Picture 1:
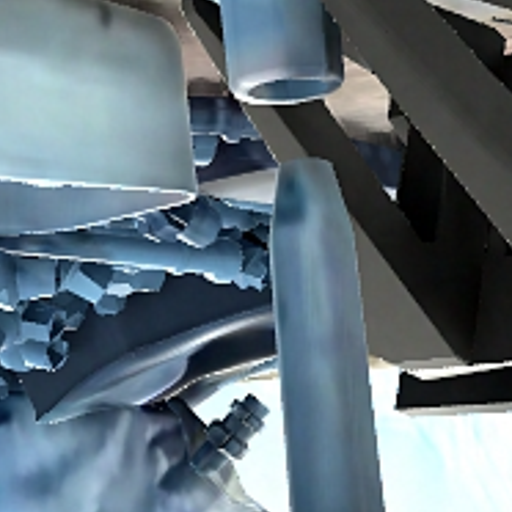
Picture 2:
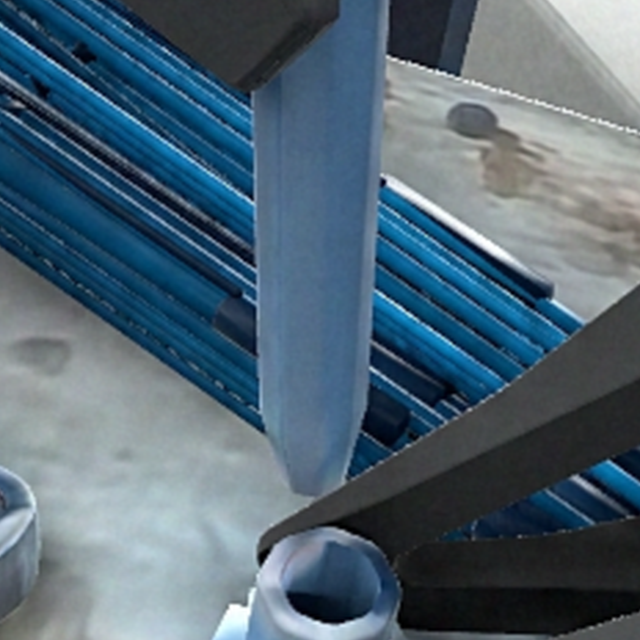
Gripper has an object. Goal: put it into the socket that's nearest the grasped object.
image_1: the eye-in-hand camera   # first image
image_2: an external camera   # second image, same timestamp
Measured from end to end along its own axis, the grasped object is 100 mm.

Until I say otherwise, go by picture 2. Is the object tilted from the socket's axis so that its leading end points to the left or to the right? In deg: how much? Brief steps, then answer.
Leading end at [312, 472]
30 mm back along its center line: [317, 228]
If it were straight, that would be at [357, 254]
The difference has a component of 44.5 px to the left
At about 11.64 px/mm, that's 44.5 / 11.64 = 3.8 mm
Its rear end leans asin(3.8 / 30) = 7° that way, so its leading end points to the right
Answer: right, 7 deg
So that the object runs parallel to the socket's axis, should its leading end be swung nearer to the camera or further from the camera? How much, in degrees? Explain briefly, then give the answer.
Leading end at [312, 472]
30 mm back along its center line: [317, 228]
If it were straight, that would be at [357, 254]
The difference has a component of 20.2 px further from the camera
At about 8.15 px/mm, that's 20.2 / 8.15 = 2.5 mm
Its rear end leans asin(2.5 / 30) = 5° that way, so its leading end points nearer to the camera
Answer: further, 5 deg
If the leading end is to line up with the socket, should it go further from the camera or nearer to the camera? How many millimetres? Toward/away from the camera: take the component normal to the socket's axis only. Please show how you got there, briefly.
Picture 2: leading end at [312, 472], socket at [330, 582]
Picture 1: leading end at [304, 167], socket at [288, 89]
Let g be the gap along the axis, d the offset away from picture 2's camera, and s the offset to the right in picture 2
s ≈ -4.2 mm
In picture 2 it looks 10.3 mm out along the axis: 0.59 g + 0.81 d + 0.02 s = 10.3
In picture 1 it looks 9.7 mm out along the axis: 0.96 g - 0.16 d + 0.21 s = 9.7
Solving: g = 11.7 mm, d = 4.3 mm
Answer: nearer, 4.3 mm
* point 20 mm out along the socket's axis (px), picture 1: [304, 240]
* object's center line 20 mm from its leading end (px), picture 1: [319, 326]
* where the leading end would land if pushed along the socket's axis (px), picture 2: [298, 541]
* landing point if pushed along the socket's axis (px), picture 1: [294, 76]
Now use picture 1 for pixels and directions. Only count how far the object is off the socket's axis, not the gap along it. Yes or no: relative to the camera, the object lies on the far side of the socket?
No
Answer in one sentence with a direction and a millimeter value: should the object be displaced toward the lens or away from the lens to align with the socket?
It should be displaced 5.9 mm away from the lens.
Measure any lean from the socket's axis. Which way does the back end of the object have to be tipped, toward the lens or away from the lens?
Away from the lens
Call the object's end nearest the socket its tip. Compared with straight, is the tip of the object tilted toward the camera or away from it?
The tip is tilted 9° away from the camera.
